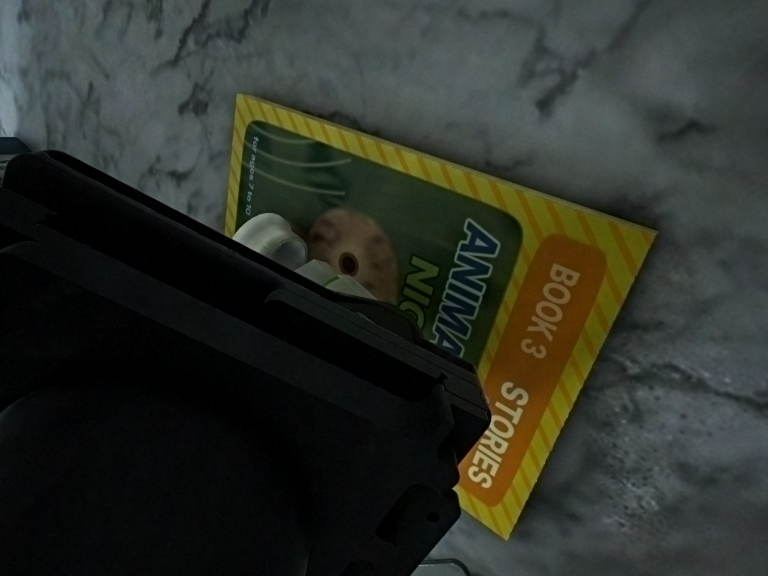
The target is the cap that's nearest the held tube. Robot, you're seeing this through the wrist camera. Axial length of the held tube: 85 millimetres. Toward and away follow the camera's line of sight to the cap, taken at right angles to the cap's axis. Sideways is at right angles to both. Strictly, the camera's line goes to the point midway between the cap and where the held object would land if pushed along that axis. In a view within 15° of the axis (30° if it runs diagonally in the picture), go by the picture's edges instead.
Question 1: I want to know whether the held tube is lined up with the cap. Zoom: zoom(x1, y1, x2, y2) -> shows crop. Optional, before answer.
zoom(240, 190, 380, 330)
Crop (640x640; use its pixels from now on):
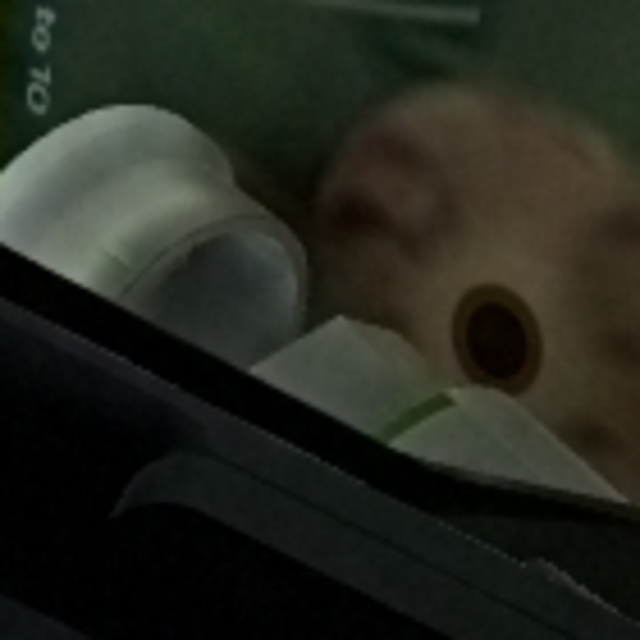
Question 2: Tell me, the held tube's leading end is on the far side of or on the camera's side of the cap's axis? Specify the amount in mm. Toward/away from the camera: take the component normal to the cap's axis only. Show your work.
Leading end at (298, 423), cap at (196, 348)
Gap along the axis ≈ 16.4 mm
Pushed straight in, it lands at (175, 330)
Its miss has a component of 27.8 px towards the camera
Scale that way ≈ 6.15 px/mm
Offset = 27.8 / 6.15 = 4.5 mm
Final answer: camera's side, 4.5 mm
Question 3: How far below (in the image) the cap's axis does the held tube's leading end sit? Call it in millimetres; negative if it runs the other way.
-0.2
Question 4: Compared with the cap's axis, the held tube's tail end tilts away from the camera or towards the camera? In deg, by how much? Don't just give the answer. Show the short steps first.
If it were straight, the held tube would be seen about 59° from end-on
It's seen about 59° from end-on
Its tail end leans 59 - 59 = 0°
Final answer: 0°
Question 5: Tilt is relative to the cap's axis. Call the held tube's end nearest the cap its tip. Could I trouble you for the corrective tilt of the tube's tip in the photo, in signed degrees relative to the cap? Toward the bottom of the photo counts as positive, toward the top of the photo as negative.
+5°
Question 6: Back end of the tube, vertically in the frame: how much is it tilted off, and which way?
5°, down
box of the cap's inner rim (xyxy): [90, 233, 296, 461]
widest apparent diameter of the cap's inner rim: 270 px
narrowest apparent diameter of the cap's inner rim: 153 px
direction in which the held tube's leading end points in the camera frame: [-0.69, -0.60, 0.40]
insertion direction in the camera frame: [-0.76, -0.53, 0.39]
